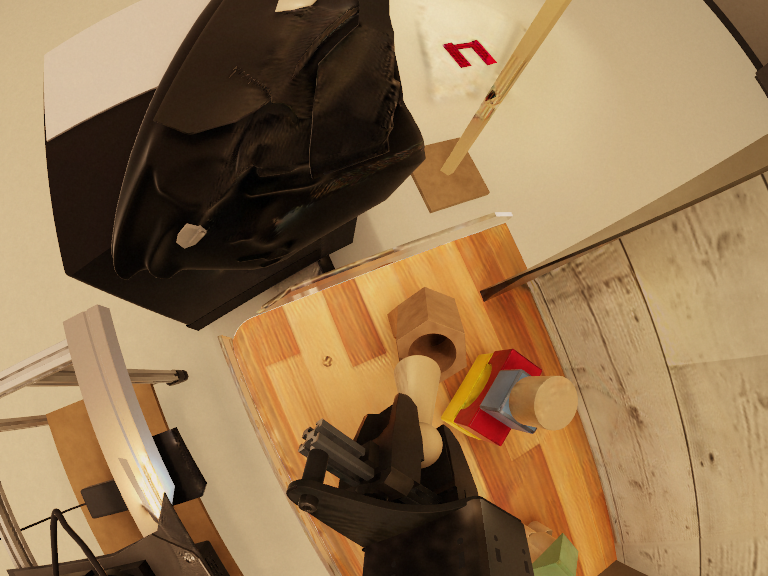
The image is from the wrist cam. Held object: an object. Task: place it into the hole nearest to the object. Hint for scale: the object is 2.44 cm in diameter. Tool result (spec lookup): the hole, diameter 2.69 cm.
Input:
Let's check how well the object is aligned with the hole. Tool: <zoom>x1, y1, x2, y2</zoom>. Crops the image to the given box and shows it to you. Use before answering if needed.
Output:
<zoom>310, 280, 470, 440</zoom>
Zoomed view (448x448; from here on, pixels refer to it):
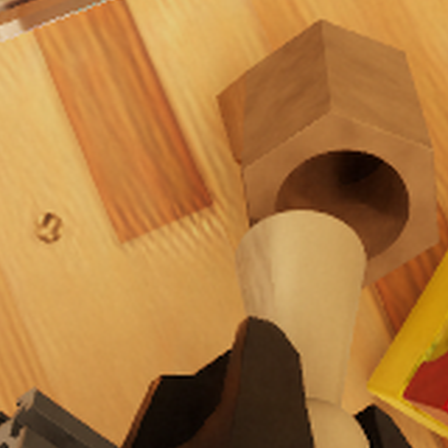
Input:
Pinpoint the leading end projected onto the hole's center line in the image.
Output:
(347, 252)
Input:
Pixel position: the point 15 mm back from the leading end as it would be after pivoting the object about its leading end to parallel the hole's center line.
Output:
(301, 309)
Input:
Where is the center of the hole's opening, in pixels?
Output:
(342, 209)
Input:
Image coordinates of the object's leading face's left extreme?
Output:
(234, 265)
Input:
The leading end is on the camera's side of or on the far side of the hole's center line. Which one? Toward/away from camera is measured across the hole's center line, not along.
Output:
far side
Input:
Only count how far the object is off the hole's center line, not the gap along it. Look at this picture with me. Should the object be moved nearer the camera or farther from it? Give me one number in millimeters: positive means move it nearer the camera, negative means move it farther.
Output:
+1.2 mm
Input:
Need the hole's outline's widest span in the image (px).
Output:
136
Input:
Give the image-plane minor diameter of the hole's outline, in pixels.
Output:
115
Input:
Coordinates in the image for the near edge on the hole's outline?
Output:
(338, 149)
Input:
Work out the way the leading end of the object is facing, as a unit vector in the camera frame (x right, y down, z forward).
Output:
[0.06, -0.43, 0.90]
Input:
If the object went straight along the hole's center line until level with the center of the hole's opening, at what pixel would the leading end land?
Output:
(298, 217)
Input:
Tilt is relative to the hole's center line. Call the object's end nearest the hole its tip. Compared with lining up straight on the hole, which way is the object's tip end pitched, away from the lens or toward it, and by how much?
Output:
Toward the lens, 5°
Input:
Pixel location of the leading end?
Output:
(299, 261)
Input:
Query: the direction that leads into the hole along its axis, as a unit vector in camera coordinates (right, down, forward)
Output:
[0.06, -0.36, 0.93]
